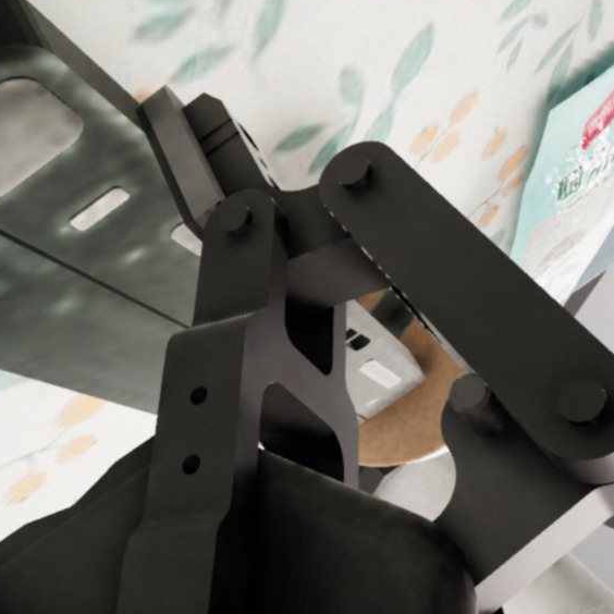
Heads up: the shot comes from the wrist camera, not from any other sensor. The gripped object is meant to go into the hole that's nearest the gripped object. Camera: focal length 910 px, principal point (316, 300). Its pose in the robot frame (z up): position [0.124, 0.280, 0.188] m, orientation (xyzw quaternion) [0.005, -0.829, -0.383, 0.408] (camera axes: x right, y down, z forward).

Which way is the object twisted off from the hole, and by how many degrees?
Clockwise, 13°

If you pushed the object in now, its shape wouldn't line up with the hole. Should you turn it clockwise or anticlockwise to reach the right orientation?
Turn it anticlockwise.

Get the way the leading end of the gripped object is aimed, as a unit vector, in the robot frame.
[-0.76, 0.65, 0.04]

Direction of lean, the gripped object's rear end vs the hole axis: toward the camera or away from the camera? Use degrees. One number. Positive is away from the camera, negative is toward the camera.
-4

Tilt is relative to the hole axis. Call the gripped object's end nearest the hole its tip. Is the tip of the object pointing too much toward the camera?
No

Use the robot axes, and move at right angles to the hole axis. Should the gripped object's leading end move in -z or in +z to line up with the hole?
-z

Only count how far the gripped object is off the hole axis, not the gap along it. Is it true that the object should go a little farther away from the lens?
No

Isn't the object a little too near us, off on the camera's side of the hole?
No

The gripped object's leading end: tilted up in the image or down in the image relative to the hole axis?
Down

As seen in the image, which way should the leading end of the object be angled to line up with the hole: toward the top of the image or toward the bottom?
top

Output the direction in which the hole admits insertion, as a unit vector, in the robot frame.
[-0.85, 0.52, 0.00]

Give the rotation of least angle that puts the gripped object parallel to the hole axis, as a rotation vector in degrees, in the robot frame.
[-1, -2, 9]
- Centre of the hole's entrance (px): (373, 337)
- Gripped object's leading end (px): (359, 405)
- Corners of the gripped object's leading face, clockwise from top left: (297, 428), (405, 355), (423, 382), (312, 455)
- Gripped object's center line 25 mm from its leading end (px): (341, 396)
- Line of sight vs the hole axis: 21°
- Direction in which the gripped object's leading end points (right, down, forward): [0.32, 0.25, 0.91]
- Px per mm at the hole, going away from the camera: 2.2
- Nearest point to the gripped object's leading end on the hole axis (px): (369, 336)
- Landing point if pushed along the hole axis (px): (364, 405)
